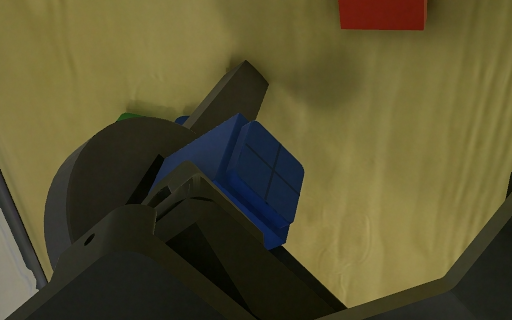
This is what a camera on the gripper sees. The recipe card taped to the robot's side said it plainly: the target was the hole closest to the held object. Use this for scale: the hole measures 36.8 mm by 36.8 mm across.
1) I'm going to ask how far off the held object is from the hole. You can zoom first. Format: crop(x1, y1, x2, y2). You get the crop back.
crop(10, 10, 320, 320)
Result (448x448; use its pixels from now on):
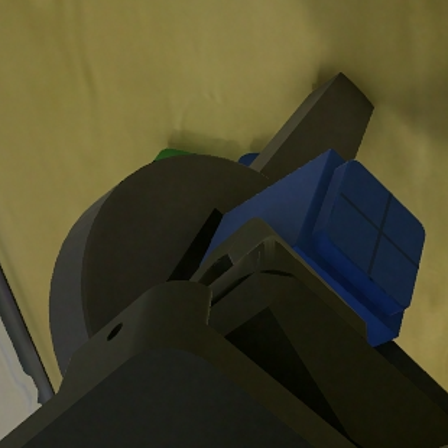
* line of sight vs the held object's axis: 46°
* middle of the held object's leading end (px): [250, 299]
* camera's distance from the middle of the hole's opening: 22.4 cm

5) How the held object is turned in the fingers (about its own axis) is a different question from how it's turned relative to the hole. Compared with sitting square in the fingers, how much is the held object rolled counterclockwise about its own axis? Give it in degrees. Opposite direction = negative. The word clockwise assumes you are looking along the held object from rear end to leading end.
+1
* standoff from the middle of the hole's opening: 5.6 mm
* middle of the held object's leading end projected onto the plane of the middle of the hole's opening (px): [236, 306]
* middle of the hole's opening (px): [237, 305]
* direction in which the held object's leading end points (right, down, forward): [-0.72, 0.39, 0.58]

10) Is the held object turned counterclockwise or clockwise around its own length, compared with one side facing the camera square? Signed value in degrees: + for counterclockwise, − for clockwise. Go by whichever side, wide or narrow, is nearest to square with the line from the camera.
+31

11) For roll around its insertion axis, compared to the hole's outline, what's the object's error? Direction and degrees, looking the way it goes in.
Counterclockwise 4°

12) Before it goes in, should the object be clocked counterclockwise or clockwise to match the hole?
clockwise

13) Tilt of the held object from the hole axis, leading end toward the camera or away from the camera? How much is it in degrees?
toward, 5°

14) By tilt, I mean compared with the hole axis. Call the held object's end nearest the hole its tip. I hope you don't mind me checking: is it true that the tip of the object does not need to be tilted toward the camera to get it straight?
Yes
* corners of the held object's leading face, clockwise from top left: [223, 214], [311, 291], [278, 388], [178, 309]
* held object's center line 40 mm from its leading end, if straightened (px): [360, 243]
